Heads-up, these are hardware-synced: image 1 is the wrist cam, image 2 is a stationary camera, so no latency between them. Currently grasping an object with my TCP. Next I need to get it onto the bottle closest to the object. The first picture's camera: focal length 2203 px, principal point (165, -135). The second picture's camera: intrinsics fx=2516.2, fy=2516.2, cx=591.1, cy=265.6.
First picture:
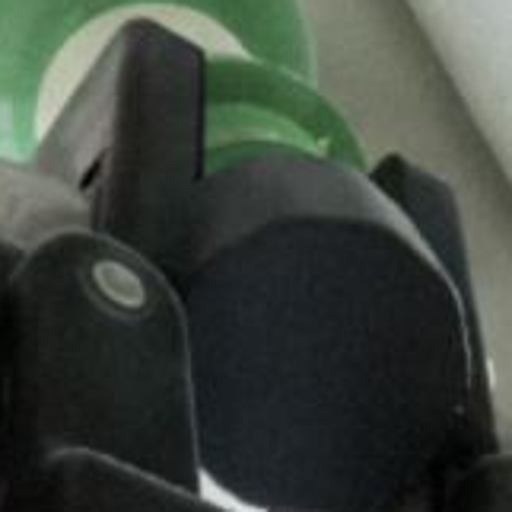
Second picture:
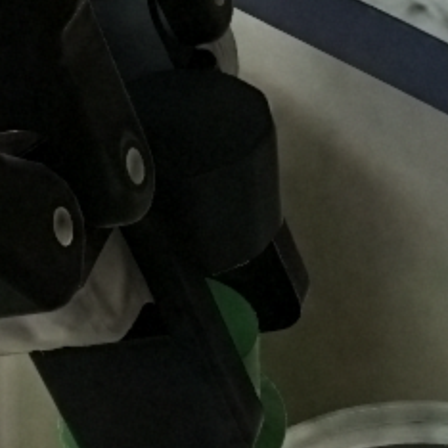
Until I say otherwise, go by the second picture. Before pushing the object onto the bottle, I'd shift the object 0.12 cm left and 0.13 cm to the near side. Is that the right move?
Not yet. Tilt the object's tail end 6 deg right, pivoting on its leading end. Then make that move, and guide it straight on.
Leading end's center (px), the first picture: (279, 292)
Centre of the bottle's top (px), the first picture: (254, 259)
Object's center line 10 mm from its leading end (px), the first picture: (301, 344)
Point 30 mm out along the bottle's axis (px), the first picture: (338, 375)
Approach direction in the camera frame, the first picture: [-0.15, -0.09, 0.98]
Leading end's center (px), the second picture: (186, 223)
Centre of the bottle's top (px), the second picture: (174, 325)
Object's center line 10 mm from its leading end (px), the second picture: (178, 154)
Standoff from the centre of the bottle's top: 1.46 cm
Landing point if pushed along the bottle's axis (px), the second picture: (184, 318)
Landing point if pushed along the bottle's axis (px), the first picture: (243, 242)
